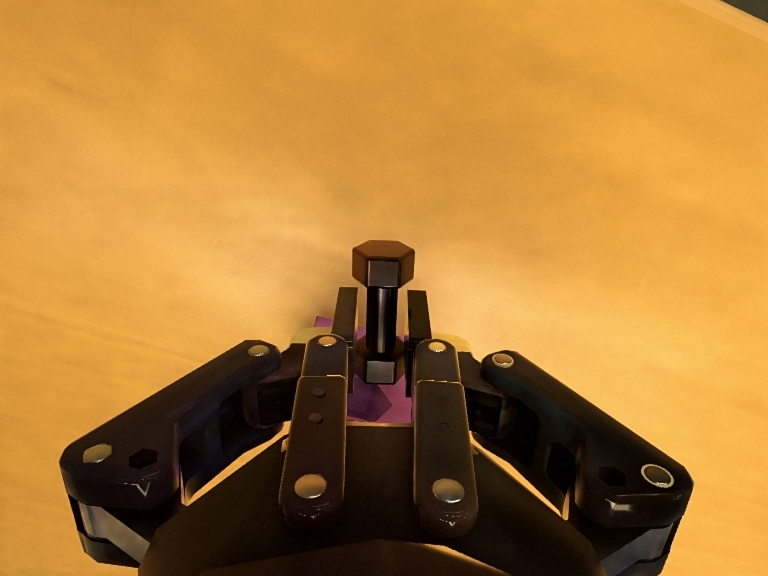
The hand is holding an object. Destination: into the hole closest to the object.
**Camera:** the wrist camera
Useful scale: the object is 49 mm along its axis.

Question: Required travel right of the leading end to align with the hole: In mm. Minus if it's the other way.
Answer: -5
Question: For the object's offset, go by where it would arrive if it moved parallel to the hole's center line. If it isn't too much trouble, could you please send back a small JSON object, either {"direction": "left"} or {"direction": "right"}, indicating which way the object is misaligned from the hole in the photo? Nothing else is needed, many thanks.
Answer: {"direction": "right"}
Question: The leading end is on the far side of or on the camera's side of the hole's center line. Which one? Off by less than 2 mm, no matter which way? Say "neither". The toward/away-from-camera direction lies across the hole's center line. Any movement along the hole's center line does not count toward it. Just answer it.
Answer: neither
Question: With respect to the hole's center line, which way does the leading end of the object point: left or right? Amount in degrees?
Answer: 15 deg right
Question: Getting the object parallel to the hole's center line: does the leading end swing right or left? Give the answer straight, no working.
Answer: left
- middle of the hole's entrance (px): [358, 397]
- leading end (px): [379, 372]
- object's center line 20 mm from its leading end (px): [381, 325]
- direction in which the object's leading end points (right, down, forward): [-0.03, 0.92, 0.40]
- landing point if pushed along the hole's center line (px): [369, 401]
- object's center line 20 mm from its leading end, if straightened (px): [395, 328]
